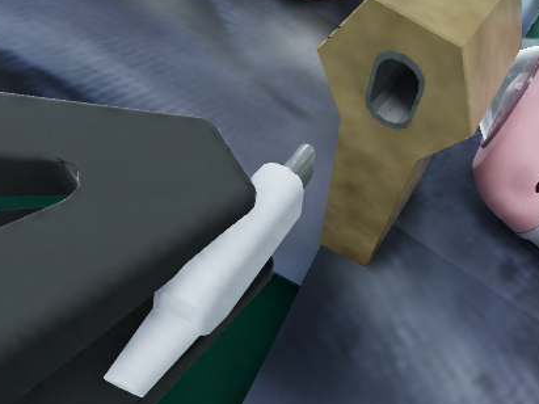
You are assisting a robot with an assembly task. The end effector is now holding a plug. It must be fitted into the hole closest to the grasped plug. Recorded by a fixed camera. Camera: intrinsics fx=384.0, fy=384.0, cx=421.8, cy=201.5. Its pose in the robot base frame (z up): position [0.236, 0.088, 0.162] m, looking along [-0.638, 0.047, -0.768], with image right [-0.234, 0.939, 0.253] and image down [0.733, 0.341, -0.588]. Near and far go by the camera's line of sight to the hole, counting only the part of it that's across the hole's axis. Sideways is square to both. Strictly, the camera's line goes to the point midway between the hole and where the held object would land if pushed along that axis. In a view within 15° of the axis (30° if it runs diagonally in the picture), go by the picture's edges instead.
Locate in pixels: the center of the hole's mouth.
[393, 93]
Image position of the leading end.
[306, 162]
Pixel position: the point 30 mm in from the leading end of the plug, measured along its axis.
[159, 343]
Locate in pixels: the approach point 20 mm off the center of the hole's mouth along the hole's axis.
[343, 149]
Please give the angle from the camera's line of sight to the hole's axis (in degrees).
40°
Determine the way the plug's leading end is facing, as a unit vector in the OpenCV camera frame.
[0.31, -0.69, 0.66]
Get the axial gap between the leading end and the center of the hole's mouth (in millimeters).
28.3 mm
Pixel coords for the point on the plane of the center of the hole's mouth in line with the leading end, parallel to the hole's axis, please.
[388, 78]
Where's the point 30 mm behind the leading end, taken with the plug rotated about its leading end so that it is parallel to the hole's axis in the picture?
[140, 335]
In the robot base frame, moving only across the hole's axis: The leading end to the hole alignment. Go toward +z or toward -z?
-z
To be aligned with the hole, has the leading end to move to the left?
no
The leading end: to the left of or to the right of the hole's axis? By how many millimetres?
left, 2.7 mm
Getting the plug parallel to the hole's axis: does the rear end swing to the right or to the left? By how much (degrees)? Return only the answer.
left, 4°
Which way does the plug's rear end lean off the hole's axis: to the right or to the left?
right
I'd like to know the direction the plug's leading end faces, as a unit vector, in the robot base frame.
[-1.00, 0.09, -0.02]
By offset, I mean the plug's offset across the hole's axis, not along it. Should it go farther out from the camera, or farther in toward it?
Farther out from the camera, 1.7 mm.
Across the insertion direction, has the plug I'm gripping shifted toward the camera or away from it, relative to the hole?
It has shifted toward the camera.
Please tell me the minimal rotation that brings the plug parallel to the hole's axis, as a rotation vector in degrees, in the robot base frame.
[0, 1, -5]
